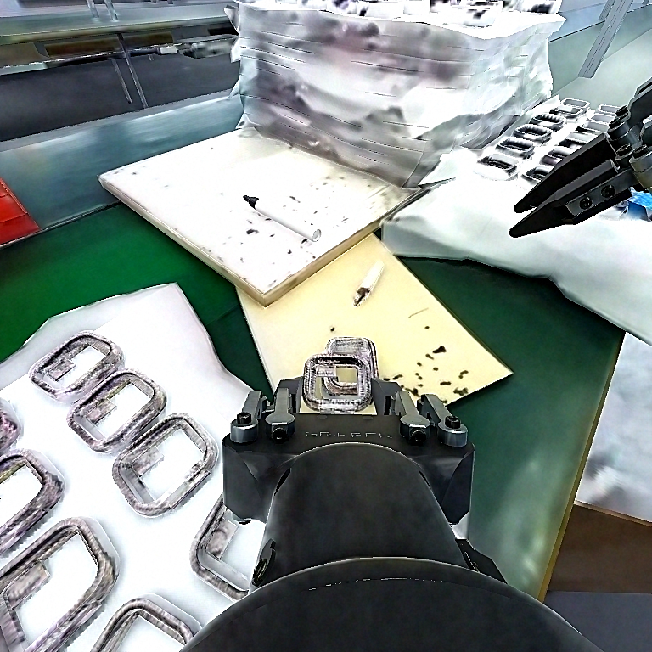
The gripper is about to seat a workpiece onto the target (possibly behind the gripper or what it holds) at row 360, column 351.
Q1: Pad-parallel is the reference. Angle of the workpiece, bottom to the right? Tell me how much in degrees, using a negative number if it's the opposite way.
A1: 0
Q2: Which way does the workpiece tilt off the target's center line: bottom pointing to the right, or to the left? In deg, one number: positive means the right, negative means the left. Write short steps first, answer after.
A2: Bottom at (336,385)
10 mm back along its center line: (337,378)
If it were straight, that would be at (337,378)
The difference has a component of 0.1 px to the right
At about 1.39 px/mm, that's 0.1 / 1.39 = 0.1 mm
Its upper end leans asin(0.1 / 10) = 1° that way, so its bottom points to the left
Answer: -1
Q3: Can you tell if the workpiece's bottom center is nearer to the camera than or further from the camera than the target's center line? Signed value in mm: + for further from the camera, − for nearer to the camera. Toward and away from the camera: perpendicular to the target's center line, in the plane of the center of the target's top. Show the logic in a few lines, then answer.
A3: Bottom at (336,385), target at (351,360)
Gap along the axis ≈ 1.4 mm
Pushed straight on, it lands at (336,386)
Its miss has a component of 27.5 px nearer to the camera
Scale that way ≈ 1.11 px/mm
Offset = 27.5 / 1.11 = 24.8 mm
Answer: -24.8
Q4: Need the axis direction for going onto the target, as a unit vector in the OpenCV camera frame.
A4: [-0.01, 0.65, 0.76]
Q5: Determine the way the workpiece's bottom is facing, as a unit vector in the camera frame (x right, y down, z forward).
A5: [-0.02, 0.63, 0.78]
